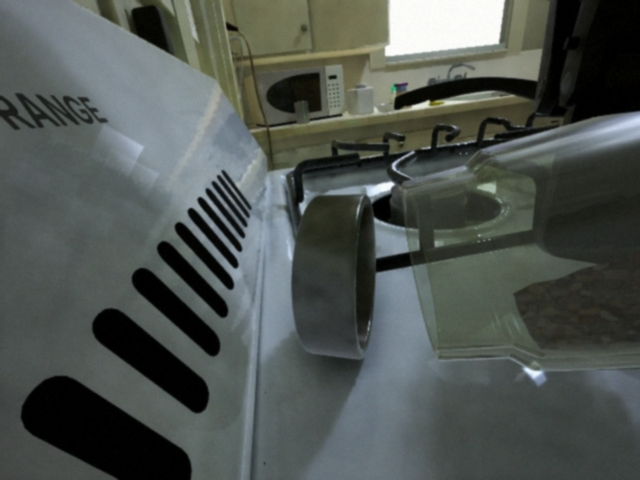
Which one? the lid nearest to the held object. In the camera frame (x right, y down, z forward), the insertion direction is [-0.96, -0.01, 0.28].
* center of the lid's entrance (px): [367, 274]
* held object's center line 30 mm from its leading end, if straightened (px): [588, 273]
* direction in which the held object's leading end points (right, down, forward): [-0.91, 0.20, 0.37]
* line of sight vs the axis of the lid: 83°
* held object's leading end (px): [421, 267]
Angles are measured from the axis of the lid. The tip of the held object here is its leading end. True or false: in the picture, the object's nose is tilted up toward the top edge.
False
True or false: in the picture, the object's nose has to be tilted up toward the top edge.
True
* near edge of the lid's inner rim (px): [356, 275]
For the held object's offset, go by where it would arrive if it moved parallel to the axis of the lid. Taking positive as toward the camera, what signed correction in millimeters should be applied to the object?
-13.1 mm
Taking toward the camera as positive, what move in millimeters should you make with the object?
-13.1 mm
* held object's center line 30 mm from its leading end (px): [593, 240]
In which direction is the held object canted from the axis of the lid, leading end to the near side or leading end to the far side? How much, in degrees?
far side, 7°
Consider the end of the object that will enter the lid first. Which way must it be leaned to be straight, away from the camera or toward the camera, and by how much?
Toward the camera, 7°
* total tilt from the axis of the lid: 13°
